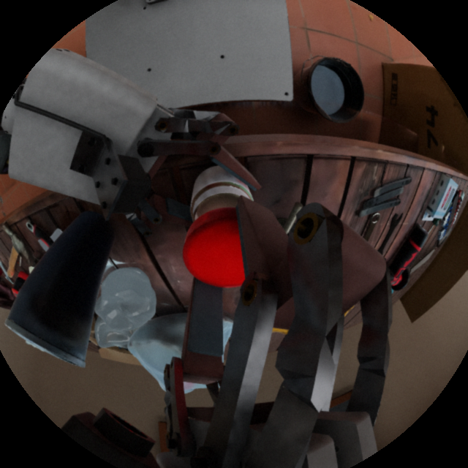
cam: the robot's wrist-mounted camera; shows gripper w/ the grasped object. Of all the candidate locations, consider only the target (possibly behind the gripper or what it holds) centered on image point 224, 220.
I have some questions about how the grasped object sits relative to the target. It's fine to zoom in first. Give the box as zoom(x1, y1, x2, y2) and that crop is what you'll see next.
zoom(170, 120, 340, 290)
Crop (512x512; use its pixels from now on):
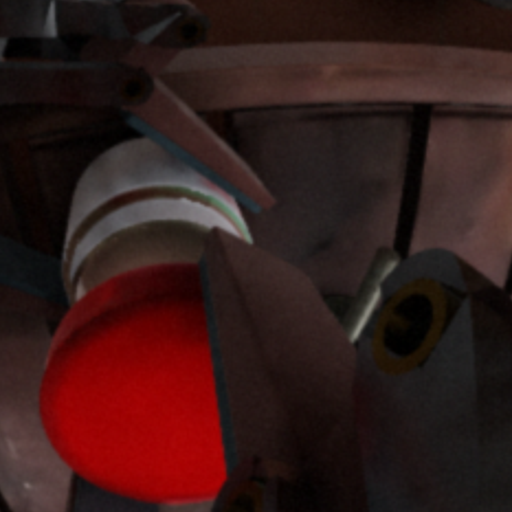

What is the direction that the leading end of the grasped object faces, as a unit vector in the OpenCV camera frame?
[-0.07, -0.56, 0.83]

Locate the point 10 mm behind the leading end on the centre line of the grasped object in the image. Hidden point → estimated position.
[178, 408]

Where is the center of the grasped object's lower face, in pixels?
[176, 378]

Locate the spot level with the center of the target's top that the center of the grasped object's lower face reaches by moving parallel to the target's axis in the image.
[164, 289]

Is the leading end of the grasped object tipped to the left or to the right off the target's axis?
right

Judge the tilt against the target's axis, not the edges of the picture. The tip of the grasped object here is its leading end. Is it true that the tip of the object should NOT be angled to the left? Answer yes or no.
no

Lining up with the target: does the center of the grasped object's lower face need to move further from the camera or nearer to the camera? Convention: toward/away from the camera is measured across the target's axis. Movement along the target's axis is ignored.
further

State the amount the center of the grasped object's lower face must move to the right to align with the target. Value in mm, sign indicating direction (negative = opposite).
-1

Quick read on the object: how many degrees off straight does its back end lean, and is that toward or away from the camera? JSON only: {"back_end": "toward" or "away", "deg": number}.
{"back_end": "toward", "deg": 6}
